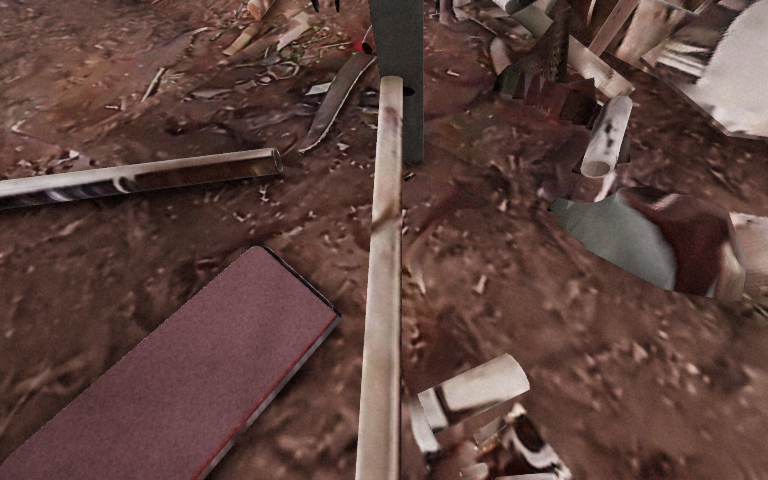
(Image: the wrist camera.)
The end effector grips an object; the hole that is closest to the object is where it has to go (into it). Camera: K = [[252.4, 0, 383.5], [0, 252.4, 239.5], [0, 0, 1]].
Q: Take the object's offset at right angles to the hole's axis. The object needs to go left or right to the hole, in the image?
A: Right
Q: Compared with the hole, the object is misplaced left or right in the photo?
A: Left
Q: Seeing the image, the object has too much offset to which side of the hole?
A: The left
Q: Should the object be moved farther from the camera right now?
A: Yes
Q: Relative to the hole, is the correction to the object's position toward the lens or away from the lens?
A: Away from the lens
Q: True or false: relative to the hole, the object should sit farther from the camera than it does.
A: True
